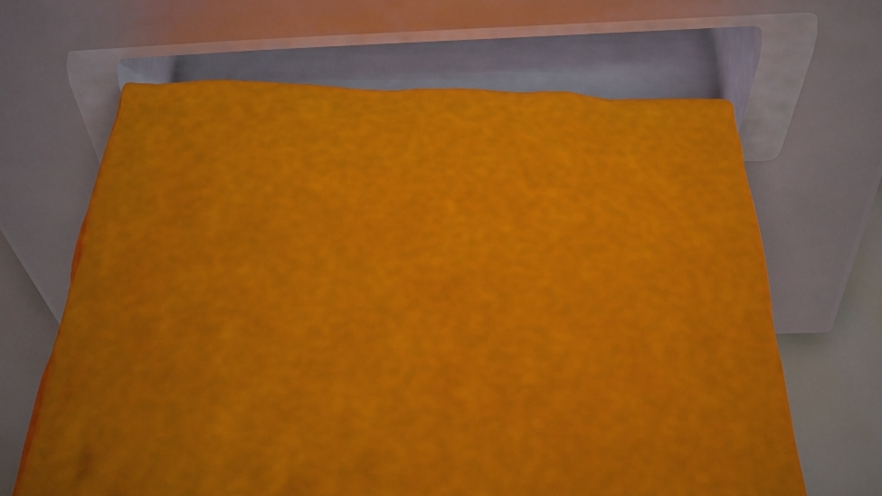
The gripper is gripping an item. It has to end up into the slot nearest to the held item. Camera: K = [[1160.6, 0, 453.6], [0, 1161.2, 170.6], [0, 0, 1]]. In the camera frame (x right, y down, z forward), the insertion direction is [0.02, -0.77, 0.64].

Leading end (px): (419, 136)
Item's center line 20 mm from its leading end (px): (411, 281)
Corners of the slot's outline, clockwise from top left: (100, 53), (763, 25), (740, 153), (151, 173)
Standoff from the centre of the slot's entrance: 0.0010 m
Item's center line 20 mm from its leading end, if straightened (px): (412, 281)
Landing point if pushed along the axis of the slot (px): (419, 130)

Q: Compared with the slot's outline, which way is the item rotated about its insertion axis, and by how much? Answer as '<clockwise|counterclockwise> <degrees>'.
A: clockwise 7

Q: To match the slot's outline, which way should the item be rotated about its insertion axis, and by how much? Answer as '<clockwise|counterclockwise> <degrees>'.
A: counterclockwise 7

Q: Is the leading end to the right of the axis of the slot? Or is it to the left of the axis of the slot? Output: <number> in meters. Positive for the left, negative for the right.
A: 0.0014

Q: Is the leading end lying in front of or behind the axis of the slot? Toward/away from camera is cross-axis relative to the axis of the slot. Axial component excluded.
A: Behind

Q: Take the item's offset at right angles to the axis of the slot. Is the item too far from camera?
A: Yes
